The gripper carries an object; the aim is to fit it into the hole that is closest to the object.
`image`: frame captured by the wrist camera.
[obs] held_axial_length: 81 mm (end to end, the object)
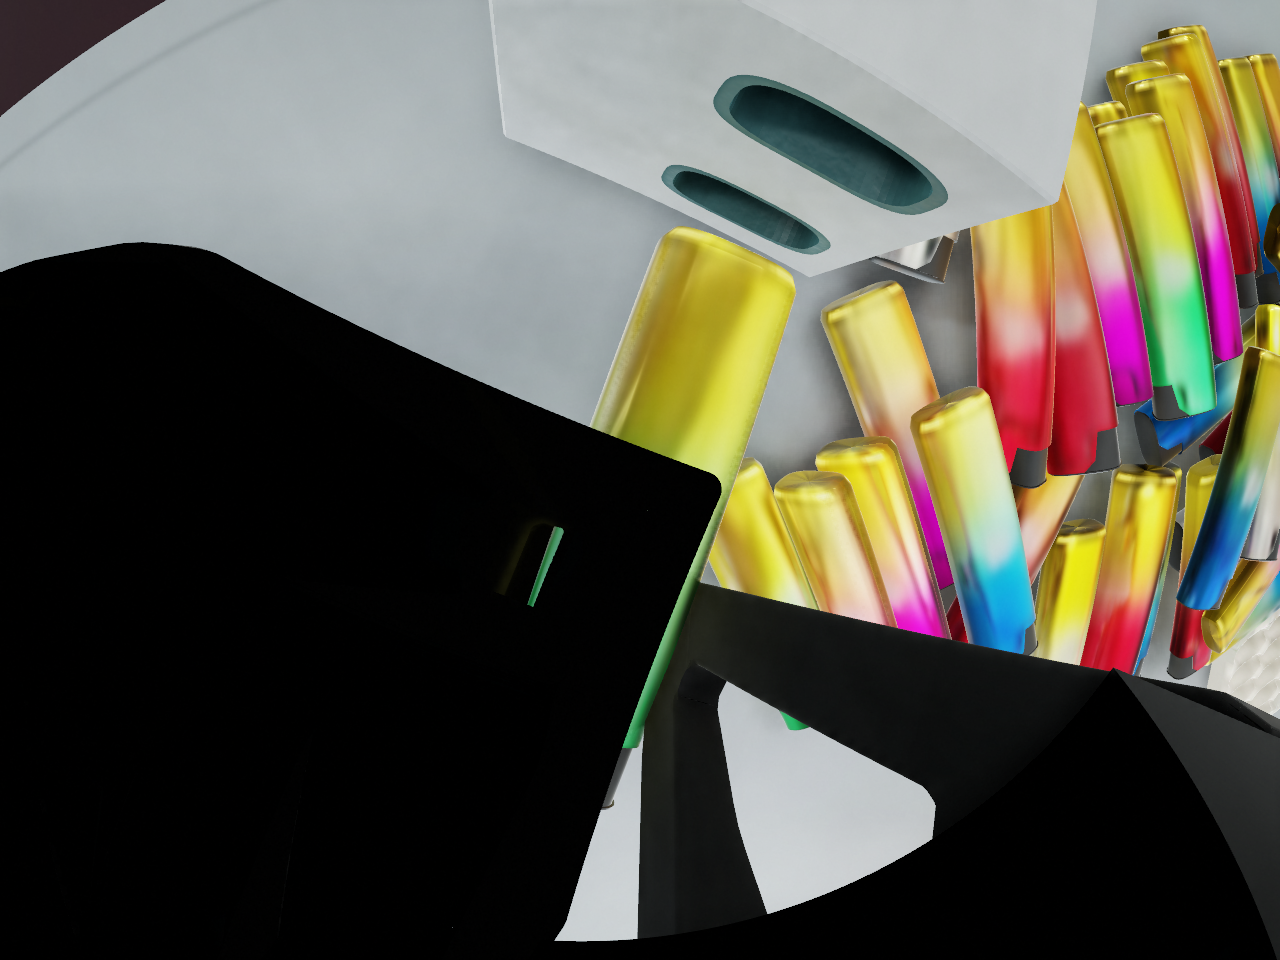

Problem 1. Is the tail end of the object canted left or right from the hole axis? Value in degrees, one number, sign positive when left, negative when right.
-4
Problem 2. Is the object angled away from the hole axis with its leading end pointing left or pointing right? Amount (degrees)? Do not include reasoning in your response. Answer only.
Left, 4°
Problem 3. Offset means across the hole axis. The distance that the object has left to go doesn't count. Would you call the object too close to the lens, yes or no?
Yes
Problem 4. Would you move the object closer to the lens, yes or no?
No
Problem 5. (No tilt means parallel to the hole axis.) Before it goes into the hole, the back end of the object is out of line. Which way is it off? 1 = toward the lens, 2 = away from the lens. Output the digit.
1
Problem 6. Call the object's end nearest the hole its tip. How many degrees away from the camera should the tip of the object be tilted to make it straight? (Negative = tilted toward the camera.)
-7°
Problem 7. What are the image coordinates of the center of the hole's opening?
[745, 211]
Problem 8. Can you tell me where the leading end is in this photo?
[731, 254]
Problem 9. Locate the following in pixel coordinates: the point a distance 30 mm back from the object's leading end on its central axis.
[664, 449]
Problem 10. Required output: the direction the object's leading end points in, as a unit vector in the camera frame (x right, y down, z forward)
[0.33, -0.94, 0.04]
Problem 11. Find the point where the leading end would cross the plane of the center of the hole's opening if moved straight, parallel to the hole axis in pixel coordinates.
[755, 200]
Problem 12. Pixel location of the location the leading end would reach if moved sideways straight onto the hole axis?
[723, 262]
